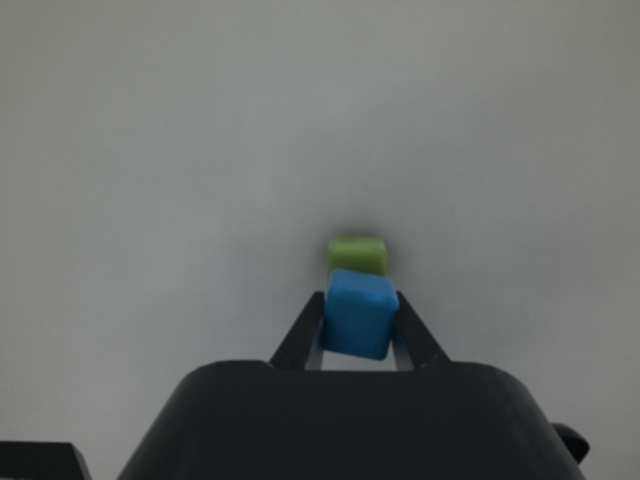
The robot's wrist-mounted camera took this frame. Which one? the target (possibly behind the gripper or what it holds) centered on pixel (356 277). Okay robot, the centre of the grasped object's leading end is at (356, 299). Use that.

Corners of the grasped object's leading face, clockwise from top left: (332, 266), (392, 277), (380, 331), (322, 320)
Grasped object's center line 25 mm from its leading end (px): (357, 325)
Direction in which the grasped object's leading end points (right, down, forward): [0.08, -0.24, 0.97]
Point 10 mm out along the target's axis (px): (356, 284)
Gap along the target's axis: 10.6 mm
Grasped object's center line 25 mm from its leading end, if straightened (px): (358, 325)
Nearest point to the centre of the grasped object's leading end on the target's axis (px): (356, 285)
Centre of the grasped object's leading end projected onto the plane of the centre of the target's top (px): (356, 290)

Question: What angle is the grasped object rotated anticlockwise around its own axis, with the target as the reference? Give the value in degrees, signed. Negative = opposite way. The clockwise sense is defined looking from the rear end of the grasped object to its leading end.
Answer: -9

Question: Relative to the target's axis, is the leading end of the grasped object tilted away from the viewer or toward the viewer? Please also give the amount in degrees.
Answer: 0 deg

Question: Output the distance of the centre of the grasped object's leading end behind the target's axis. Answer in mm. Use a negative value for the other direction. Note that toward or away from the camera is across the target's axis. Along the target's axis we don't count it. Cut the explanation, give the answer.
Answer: 6.4

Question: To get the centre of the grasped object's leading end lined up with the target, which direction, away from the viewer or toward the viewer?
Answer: Toward

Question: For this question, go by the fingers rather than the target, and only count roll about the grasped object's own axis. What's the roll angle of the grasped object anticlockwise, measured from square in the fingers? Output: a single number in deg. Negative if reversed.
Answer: -12
